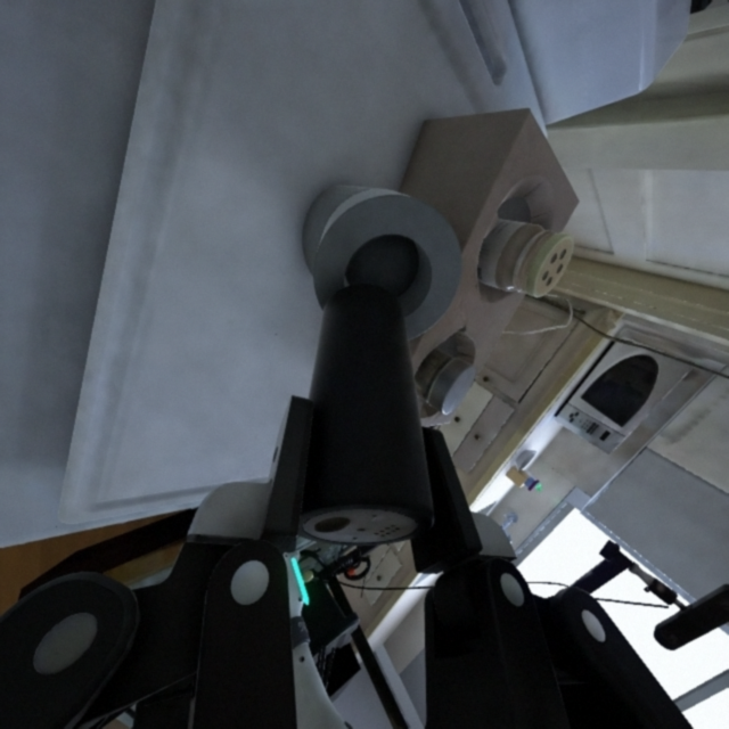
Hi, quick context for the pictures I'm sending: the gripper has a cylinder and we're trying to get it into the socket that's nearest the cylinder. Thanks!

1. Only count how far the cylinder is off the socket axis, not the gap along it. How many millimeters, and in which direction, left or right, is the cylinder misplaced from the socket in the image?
16.5 mm, left

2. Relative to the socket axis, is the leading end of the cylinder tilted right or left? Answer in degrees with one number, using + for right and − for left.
5

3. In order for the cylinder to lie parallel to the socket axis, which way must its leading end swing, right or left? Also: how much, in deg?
Left, 5°

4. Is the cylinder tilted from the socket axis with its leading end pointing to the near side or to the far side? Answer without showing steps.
Near side

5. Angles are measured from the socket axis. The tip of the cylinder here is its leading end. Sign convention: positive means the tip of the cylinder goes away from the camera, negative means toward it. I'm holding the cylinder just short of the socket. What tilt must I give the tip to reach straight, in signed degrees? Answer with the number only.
7

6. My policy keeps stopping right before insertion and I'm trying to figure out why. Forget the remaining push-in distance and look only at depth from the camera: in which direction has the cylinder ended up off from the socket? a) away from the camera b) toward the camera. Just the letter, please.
a

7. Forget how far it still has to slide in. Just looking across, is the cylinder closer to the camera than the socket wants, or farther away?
farther away

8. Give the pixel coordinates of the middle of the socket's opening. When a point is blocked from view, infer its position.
(388, 282)

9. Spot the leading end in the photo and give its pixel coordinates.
(363, 320)

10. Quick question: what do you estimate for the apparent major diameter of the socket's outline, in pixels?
91 px

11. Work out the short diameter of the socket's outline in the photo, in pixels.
84 px

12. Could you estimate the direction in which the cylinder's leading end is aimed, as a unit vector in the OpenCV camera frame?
[-0.01, -0.69, 0.72]

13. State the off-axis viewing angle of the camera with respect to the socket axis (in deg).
21°

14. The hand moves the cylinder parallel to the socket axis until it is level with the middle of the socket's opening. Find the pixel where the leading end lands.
(362, 316)
